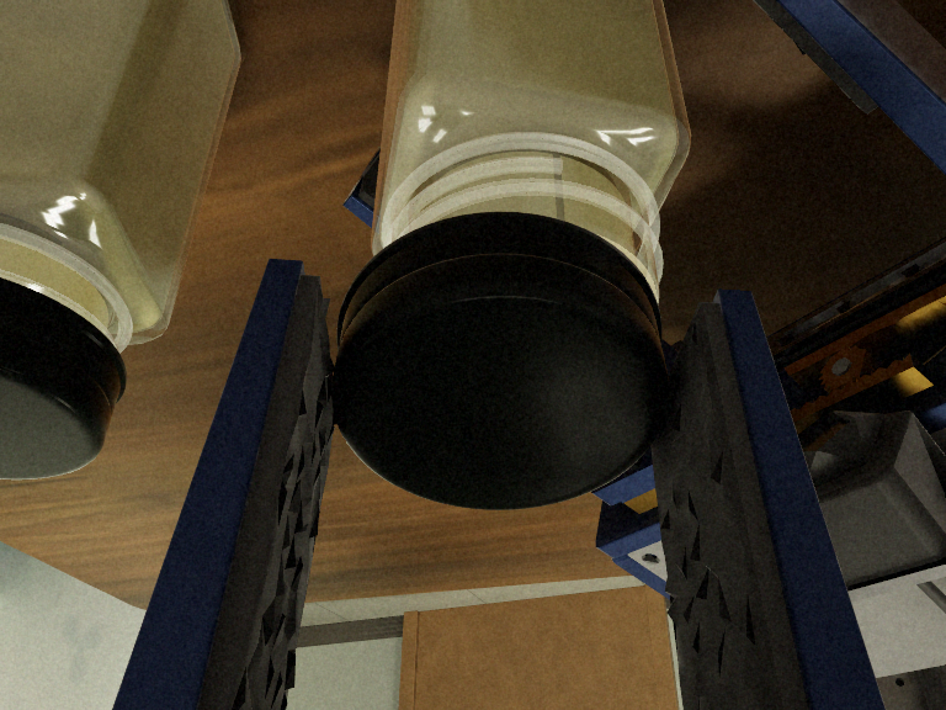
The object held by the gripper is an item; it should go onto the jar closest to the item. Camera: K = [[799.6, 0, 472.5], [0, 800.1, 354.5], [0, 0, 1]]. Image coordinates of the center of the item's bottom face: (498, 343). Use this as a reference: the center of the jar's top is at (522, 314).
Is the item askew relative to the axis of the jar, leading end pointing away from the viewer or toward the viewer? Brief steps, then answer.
Leading end at (498, 343)
10 mm back along its center line: (499, 400)
If it were straight, that would be at (499, 410)
The difference has a component of 8.4 px toward the viewer
At about 4.16 px/mm, that's 8.4 / 4.16 = 2.0 mm
Its tail end leans asin(2.0 / 10) = 12° that way, so its leading end points away from the viewer
=> Away

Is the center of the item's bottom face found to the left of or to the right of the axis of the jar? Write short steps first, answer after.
Leading end at (498, 343), jar at (522, 314)
Gap along the axis ≈ 4.3 mm
Pushed straight on, it lands at (498, 317)
Its miss has a component of 23.9 px to the left
Scale that way ≈ 7.57 px/mm
Offset = 23.9 / 7.57 = 3.2 mm
=> Left
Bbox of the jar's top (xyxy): [386, 220, 658, 385]
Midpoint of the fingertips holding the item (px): (501, 356)
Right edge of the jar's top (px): (659, 311)
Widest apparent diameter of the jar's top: 272 px
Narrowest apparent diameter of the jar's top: 164 px
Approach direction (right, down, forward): [0.01, -0.83, 0.56]
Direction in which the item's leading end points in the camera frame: [0.01, -0.70, 0.71]
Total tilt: 12°
